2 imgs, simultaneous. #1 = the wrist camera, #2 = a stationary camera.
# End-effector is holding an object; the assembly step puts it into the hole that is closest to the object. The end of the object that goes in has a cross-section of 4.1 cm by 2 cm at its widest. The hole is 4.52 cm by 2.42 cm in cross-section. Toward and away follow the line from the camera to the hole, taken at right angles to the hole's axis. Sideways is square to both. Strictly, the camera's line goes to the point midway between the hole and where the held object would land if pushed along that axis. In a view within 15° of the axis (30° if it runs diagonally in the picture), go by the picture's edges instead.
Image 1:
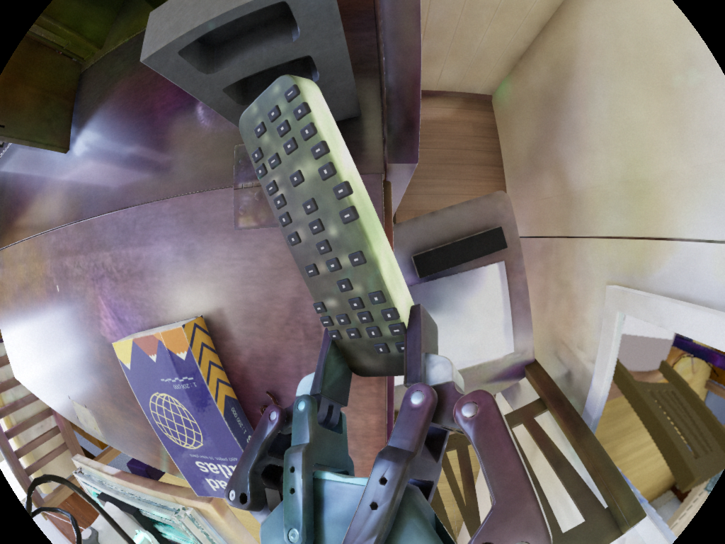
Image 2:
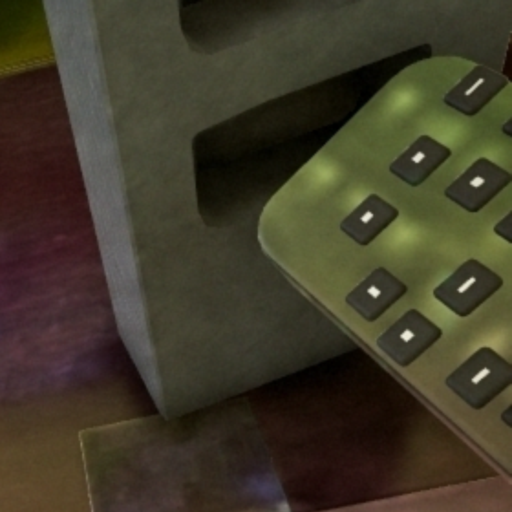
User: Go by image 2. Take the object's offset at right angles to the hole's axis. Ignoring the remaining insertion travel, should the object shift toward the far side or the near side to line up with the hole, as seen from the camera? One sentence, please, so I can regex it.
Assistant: It should shift toward the far side.
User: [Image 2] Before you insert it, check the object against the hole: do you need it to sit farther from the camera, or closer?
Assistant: Farther
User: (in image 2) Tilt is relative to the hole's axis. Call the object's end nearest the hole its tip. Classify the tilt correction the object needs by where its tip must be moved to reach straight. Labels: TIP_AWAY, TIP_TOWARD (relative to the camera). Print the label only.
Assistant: TIP_AWAY
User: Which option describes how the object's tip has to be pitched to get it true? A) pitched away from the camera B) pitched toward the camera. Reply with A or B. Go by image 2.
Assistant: A
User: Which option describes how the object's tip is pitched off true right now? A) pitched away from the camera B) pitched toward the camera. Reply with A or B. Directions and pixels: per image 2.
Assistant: B
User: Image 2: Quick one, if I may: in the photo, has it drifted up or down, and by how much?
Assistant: Up, 1.3 mm
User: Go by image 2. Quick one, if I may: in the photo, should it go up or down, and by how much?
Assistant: Down, 1.3 mm
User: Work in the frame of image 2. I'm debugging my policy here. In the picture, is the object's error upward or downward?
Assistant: Upward
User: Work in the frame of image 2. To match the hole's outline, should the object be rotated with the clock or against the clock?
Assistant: with
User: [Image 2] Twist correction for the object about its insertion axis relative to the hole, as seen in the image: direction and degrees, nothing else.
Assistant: clockwise 28°
